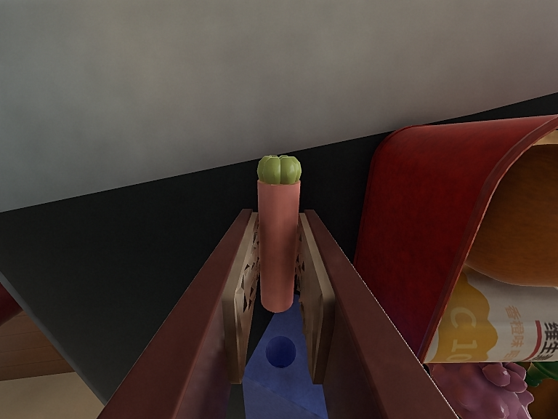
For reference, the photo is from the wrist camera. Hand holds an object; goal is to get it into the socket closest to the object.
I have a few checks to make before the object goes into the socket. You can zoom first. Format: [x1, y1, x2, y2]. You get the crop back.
[160, 159, 420, 419]
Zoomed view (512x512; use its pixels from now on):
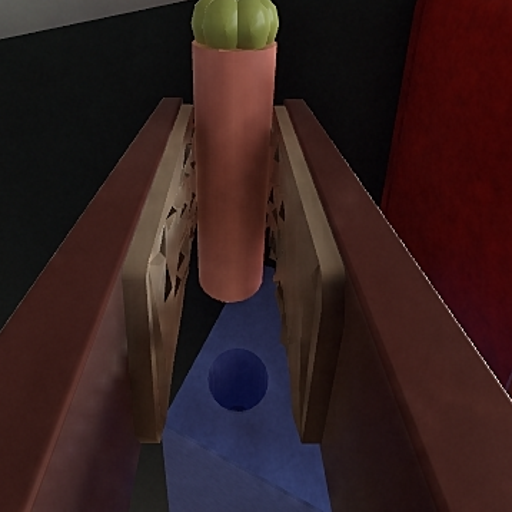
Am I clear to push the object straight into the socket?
No. Shift the object 1.7 mm to the right and 1.9 mm further from the camera. Then slide it straight in.
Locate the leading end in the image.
(230, 281)
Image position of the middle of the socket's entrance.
(238, 377)
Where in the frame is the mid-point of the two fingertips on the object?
(232, 159)
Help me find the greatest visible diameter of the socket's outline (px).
63
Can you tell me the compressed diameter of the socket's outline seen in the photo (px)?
60
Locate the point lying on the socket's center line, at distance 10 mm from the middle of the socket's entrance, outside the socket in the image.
(238, 347)
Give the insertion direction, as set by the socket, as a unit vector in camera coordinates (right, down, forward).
[0.00, 0.94, 0.35]
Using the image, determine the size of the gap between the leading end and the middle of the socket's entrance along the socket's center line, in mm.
31.0
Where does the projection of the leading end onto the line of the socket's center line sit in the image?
(239, 273)
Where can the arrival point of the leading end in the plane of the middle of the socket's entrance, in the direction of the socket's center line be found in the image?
(230, 386)
